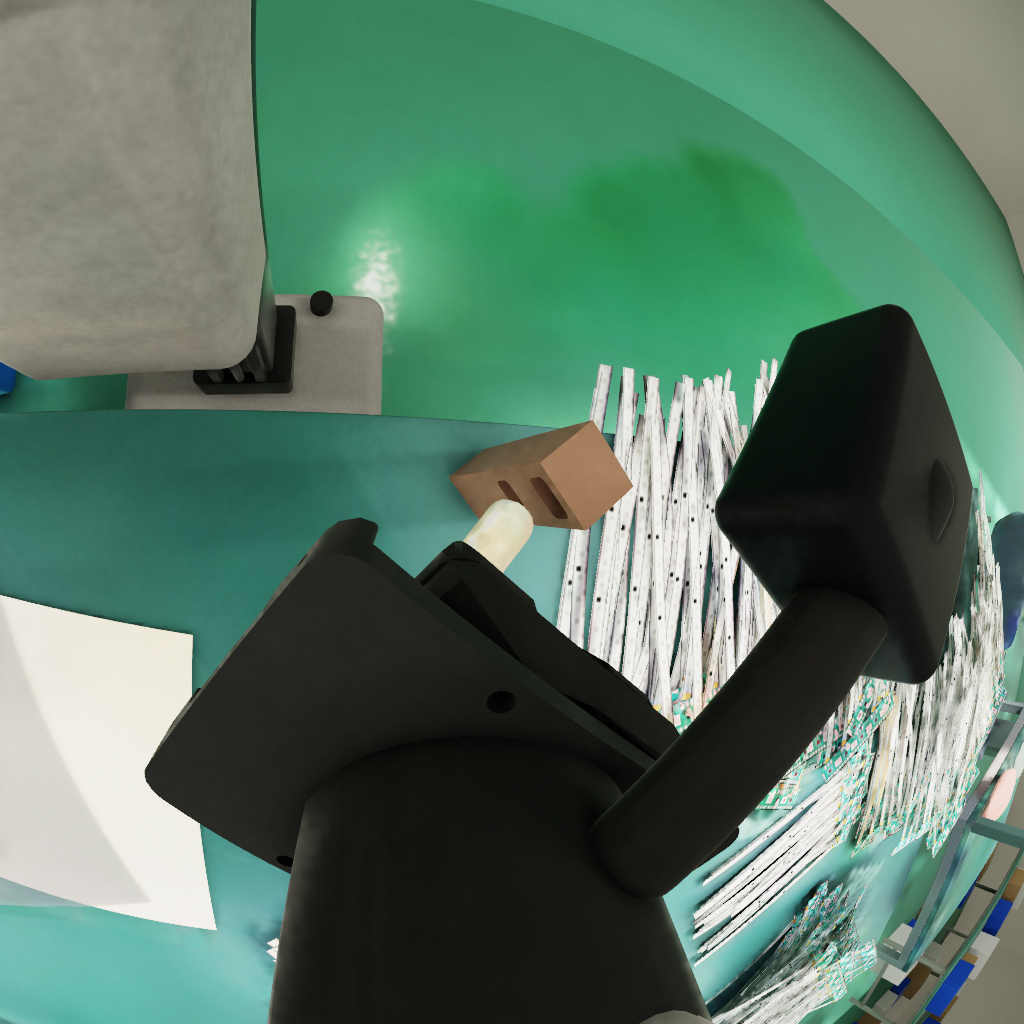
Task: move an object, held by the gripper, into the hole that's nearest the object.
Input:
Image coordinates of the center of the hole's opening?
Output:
(548, 498)
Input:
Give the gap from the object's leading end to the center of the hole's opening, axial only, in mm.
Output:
11.4 mm
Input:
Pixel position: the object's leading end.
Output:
(521, 507)
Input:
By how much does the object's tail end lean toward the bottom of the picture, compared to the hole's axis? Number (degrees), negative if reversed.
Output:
11
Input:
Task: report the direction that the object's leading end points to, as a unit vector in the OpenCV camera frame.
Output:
[0.60, -0.76, 0.24]
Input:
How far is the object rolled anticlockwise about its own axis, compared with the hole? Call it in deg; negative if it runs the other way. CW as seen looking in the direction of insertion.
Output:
-15
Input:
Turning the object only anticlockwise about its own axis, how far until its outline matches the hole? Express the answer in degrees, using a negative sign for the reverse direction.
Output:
15
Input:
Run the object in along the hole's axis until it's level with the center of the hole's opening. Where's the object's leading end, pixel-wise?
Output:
(544, 487)
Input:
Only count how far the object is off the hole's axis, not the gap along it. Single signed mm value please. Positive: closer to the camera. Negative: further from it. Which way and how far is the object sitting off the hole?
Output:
3.7
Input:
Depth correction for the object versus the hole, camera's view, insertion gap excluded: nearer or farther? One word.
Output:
farther
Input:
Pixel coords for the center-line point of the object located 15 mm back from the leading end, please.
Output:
(495, 540)
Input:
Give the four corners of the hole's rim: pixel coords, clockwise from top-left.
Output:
(527, 478), (541, 476), (570, 519), (554, 518)
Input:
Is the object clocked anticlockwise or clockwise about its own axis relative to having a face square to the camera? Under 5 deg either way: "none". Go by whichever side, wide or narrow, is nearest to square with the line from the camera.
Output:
Clockwise
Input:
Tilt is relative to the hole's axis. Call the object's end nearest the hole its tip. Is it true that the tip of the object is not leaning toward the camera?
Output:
No
